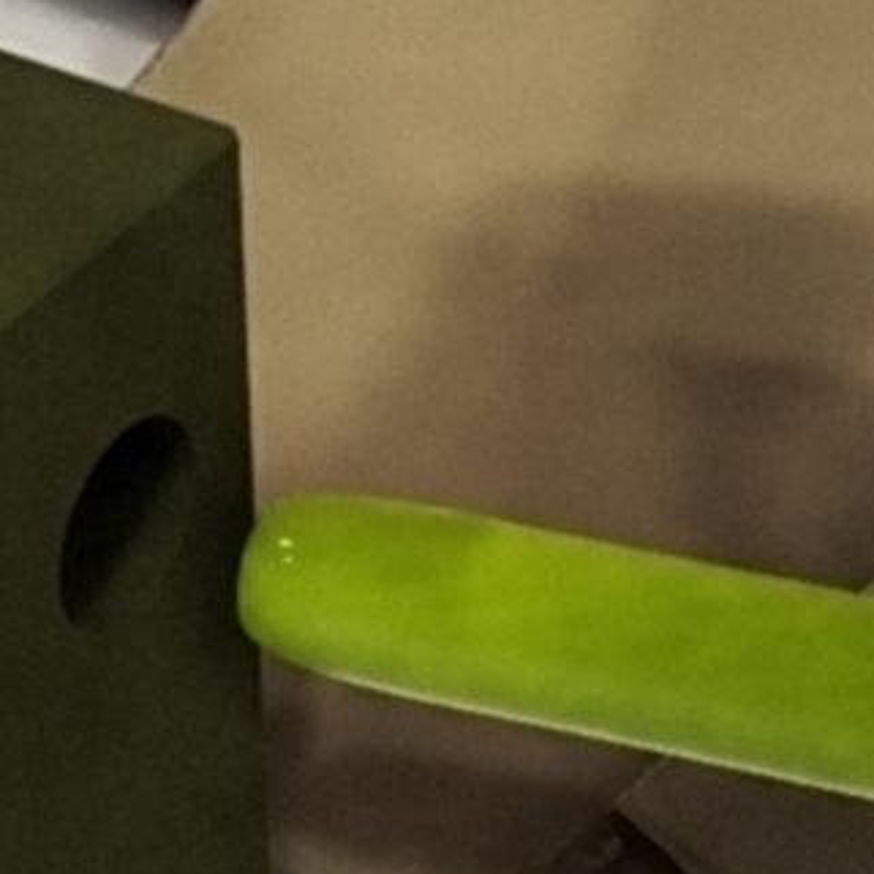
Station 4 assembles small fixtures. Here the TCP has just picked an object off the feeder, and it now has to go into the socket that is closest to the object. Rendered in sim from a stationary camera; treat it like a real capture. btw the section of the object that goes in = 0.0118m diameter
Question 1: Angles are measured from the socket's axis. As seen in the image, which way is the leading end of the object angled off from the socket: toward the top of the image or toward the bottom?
bottom
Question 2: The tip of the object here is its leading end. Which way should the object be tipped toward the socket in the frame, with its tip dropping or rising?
rising
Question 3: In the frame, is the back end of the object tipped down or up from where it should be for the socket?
up
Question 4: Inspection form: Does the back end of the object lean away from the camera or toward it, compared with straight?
The back end leans 11.1° away from the camera.
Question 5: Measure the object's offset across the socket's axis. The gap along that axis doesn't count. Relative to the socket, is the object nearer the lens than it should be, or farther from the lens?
Farther
